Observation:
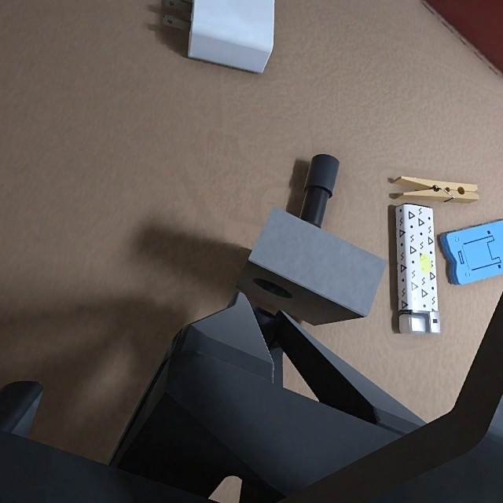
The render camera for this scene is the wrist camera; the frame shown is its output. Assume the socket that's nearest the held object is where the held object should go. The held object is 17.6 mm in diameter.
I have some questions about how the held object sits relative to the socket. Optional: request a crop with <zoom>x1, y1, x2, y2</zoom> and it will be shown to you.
<zoom>220, 220, 320, 320</zoom>
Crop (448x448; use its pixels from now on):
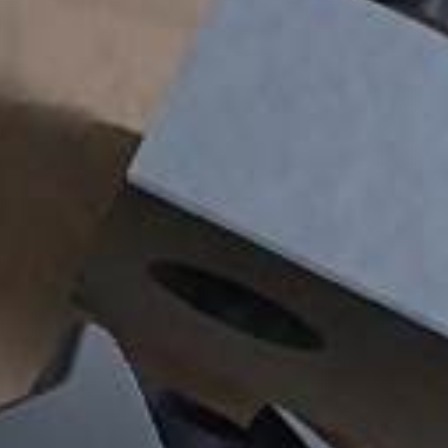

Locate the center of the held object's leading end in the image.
(181, 407)

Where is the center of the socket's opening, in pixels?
(234, 306)

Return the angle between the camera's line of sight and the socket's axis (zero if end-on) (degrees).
77°

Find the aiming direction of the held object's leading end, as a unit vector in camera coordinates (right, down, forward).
[0.42, -0.91, 0.02]

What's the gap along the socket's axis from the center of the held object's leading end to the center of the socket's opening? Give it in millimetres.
13 mm

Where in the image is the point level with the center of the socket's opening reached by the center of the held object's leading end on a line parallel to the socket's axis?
(238, 282)

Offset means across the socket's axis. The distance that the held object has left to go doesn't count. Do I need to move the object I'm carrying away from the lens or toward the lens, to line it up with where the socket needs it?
I need to move it away from the lens.

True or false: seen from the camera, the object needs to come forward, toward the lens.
False

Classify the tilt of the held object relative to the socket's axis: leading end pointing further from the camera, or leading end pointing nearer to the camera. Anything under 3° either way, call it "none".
nearer

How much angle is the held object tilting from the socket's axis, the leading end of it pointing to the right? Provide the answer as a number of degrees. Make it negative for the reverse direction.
0
